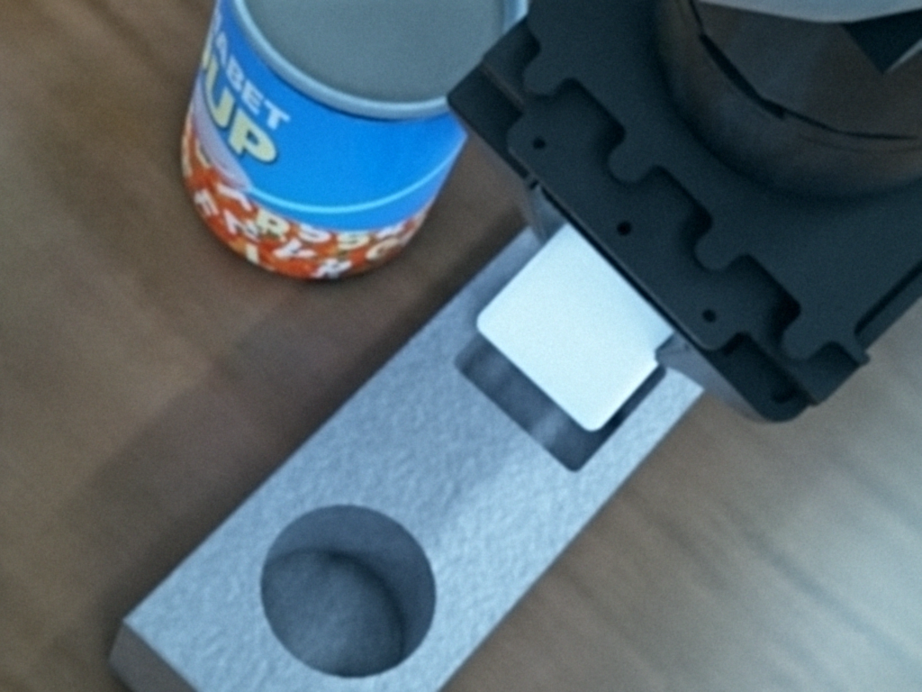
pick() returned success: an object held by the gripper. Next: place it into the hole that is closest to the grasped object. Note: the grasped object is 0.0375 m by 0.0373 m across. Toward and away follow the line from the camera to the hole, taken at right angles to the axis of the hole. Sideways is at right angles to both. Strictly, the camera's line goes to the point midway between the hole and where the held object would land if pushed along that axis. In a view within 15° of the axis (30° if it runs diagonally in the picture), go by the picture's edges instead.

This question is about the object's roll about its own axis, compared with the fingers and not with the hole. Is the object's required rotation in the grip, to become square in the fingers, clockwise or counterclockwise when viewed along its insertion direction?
Clockwise

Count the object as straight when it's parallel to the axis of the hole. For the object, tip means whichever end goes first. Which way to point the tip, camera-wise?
Toward the camera.

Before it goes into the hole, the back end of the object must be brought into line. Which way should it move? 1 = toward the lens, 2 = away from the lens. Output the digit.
2

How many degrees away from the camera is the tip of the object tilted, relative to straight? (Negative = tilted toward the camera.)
5°

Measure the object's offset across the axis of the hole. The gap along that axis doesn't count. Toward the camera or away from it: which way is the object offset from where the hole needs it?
Away

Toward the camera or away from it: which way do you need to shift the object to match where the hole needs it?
Toward

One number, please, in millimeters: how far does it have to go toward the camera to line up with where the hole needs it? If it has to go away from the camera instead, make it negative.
+9 mm
